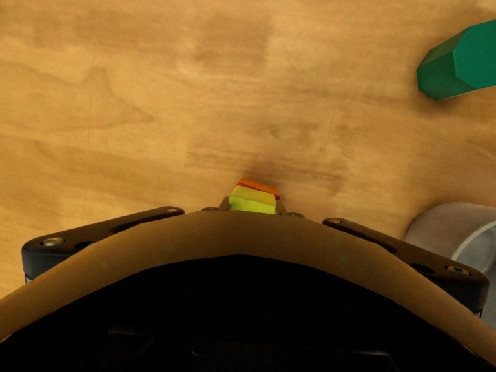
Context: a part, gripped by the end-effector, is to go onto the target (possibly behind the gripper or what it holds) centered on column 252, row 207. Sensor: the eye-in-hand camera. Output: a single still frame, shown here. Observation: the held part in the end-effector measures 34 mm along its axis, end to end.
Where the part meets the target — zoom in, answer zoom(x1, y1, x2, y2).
zoom(190, 170, 290, 270)
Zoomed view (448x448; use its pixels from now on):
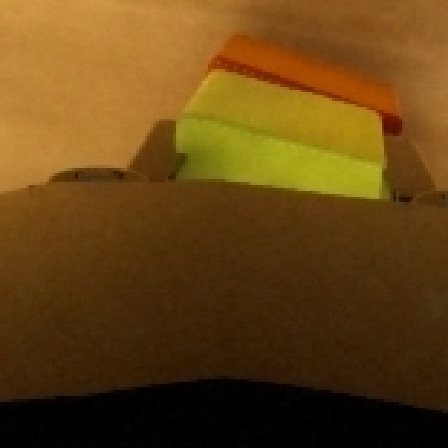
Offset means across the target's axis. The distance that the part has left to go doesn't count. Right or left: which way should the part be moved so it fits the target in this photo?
left
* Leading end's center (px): [289, 174]
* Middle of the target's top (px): [280, 167]
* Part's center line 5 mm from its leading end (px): [287, 183]
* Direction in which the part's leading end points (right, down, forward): [0.07, -0.17, 0.98]
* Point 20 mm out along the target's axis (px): [272, 201]
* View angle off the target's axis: 14°
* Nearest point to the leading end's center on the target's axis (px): [280, 169]
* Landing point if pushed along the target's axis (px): [289, 172]
